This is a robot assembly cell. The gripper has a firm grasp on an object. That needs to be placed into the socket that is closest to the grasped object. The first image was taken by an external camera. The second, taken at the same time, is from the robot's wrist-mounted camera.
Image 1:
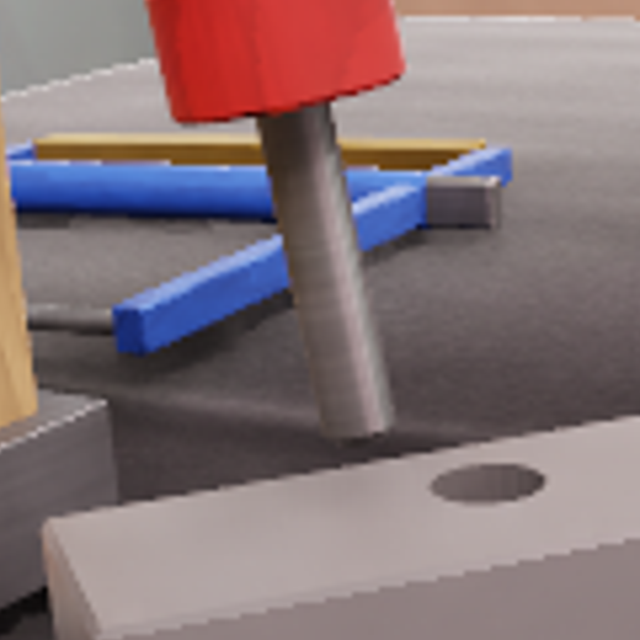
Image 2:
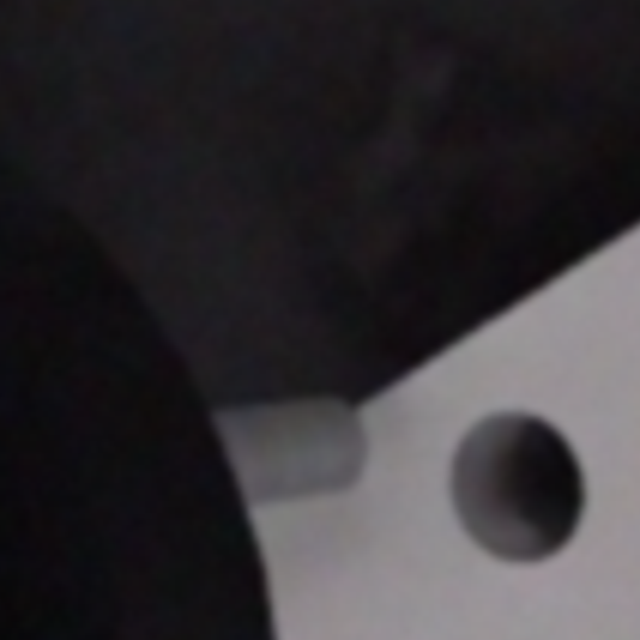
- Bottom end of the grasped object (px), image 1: x=362, y=441
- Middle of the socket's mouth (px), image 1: x=488, y=483
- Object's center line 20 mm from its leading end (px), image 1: x=293, y=115
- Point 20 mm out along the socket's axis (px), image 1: x=467, y=147
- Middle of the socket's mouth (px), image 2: x=516, y=487
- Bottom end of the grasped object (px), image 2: x=343, y=443
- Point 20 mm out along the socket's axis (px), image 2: x=260, y=553
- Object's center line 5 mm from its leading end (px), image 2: x=269, y=454
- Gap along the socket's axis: 2.0 mm
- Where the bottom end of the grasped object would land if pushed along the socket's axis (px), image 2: x=367, y=438
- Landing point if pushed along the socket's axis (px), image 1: x=365, y=472
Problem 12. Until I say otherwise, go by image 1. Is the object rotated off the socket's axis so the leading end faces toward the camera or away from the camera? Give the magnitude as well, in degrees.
Toward, 3°
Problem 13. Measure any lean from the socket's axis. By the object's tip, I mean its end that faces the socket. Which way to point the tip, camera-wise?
Away from the camera.
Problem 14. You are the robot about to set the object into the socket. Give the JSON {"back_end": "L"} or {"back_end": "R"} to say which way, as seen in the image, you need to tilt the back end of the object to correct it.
{"back_end": "R"}
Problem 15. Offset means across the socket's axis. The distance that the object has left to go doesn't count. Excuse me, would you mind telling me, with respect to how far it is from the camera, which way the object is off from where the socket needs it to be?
Too far from the camera
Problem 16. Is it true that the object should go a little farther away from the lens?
No
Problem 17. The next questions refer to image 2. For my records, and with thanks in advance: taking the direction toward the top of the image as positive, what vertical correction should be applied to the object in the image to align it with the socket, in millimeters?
-3.8 mm
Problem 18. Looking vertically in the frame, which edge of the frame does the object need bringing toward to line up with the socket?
The bottom edge
